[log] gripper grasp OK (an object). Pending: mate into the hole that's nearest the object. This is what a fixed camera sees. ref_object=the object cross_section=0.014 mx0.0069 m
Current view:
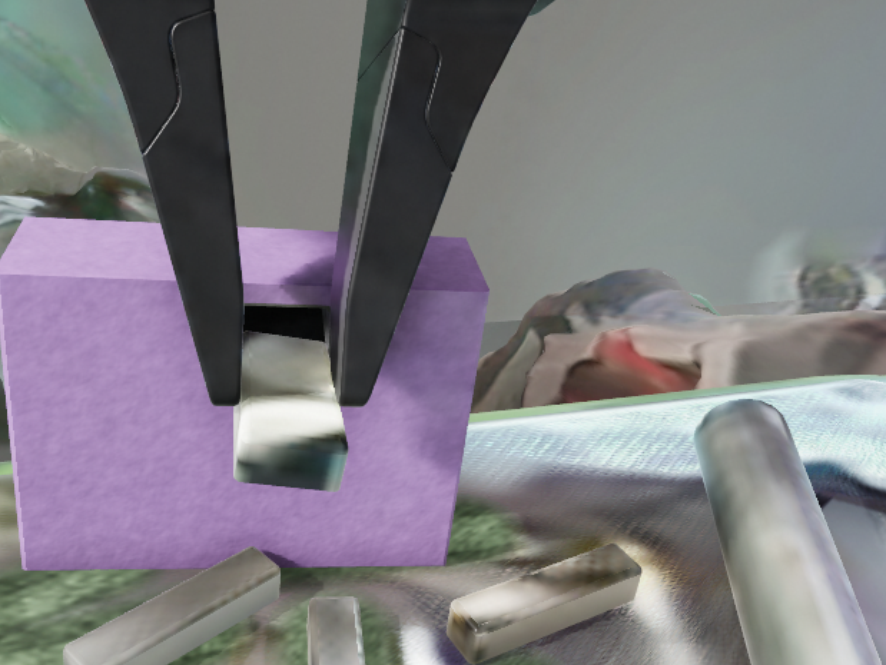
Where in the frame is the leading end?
(280, 353)

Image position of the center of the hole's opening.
(278, 333)

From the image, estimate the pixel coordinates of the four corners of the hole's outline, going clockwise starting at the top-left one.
(226, 304), (331, 308), (327, 360), (225, 358)

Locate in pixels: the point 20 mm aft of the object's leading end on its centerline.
(287, 414)

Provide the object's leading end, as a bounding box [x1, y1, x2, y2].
[233, 327, 328, 378]

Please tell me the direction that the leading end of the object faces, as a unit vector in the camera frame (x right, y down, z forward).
[-0.17, -0.39, 0.91]

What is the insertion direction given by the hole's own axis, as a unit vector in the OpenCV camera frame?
[-0.14, -0.46, 0.88]

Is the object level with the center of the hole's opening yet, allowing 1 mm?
no

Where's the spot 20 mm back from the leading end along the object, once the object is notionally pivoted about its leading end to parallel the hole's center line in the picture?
(282, 424)

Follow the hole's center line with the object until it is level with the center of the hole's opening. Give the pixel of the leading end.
(280, 325)

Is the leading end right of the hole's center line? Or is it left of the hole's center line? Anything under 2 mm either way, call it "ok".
ok

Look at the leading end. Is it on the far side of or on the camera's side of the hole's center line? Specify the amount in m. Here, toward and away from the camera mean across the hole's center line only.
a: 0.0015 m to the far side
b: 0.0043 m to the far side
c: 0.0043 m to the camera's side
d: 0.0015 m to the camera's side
d

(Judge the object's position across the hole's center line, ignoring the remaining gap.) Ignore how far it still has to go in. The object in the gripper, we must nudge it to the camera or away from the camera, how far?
Away from the camera, 1.5 mm.

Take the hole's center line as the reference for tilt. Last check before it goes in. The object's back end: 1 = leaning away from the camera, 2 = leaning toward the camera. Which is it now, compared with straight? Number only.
2

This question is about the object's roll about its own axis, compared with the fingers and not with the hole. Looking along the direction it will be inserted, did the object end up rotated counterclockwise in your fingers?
No

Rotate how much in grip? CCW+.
+7°

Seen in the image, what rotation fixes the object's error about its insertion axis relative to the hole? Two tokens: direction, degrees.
anticlockwise 8

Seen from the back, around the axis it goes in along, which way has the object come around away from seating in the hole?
Clockwise
